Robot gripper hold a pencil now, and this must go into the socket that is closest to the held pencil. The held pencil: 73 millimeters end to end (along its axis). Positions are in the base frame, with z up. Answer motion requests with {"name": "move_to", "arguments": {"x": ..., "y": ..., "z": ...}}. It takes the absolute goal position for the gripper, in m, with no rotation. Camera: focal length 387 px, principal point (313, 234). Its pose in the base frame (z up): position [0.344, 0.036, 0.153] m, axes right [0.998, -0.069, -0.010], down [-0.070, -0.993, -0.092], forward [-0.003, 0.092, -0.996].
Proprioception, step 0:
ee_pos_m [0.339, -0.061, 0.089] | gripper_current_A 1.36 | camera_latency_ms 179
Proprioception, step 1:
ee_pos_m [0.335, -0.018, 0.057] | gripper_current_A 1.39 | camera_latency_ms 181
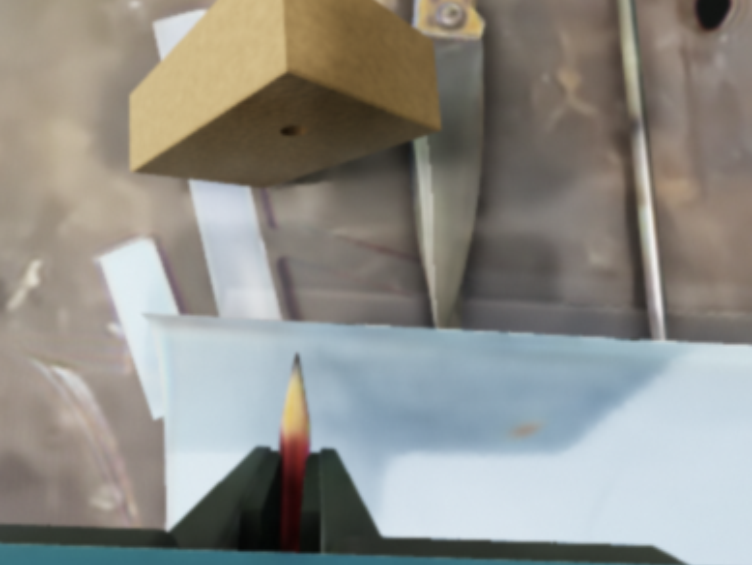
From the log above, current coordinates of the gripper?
[0.335, -0.018, 0.057]
